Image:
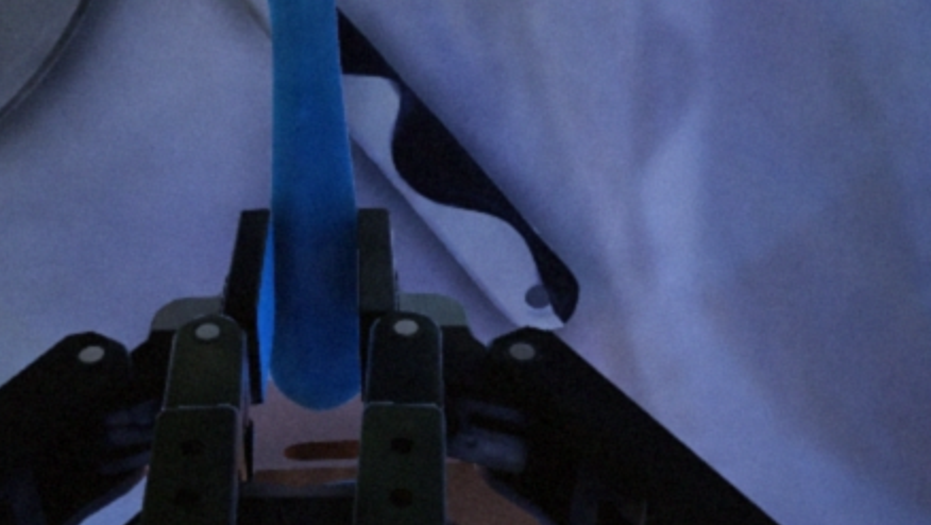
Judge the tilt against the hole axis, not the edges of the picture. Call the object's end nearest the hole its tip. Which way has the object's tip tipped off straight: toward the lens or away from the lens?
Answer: Away from the lens, by 4.0°.
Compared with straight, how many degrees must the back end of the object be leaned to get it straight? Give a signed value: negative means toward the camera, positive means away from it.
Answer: +4.0°
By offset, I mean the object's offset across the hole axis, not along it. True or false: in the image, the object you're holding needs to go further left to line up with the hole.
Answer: False
